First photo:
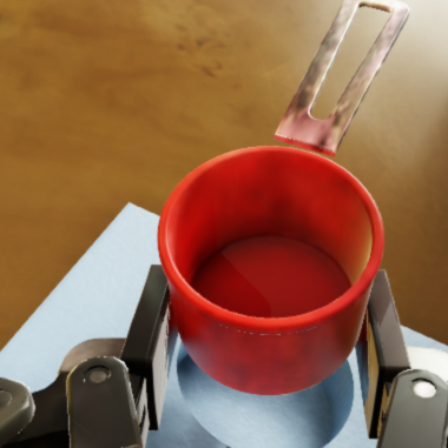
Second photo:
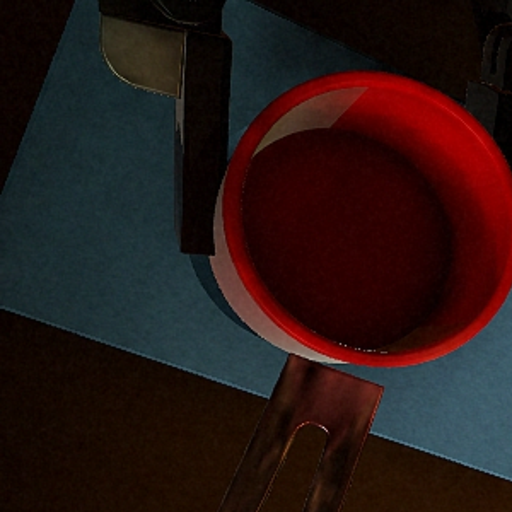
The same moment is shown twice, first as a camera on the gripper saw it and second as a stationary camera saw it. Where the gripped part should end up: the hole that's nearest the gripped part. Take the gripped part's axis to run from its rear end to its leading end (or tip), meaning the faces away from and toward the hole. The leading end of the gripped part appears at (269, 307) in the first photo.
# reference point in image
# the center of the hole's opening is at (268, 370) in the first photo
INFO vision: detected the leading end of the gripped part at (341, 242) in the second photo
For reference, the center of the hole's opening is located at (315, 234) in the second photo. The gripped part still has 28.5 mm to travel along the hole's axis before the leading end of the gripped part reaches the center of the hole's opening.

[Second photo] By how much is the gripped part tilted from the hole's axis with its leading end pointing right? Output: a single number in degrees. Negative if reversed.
-15

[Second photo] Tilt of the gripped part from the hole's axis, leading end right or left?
Left
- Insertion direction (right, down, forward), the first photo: [-0.29, 0.70, 0.65]
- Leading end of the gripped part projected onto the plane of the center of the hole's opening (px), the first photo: (244, 365)
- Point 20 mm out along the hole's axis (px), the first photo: (286, 331)

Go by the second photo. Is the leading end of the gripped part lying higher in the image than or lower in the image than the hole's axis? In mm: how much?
Lower, 1.2 mm

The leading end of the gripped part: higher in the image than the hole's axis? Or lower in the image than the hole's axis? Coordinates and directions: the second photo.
Lower

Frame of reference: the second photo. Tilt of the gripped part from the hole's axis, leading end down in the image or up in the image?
Down

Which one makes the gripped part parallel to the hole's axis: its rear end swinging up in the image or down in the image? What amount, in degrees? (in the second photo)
Down, 8 deg
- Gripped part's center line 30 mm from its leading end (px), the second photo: (378, 224)
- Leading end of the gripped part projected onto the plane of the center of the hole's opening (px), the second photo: (347, 239)

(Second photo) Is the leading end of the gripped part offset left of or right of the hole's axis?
Right

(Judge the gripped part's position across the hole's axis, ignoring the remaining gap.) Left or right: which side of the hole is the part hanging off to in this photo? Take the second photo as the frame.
right
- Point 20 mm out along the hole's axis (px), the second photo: (307, 236)
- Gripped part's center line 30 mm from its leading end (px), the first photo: (271, 242)

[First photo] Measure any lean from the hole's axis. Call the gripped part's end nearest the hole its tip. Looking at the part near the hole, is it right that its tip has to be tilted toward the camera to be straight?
Yes
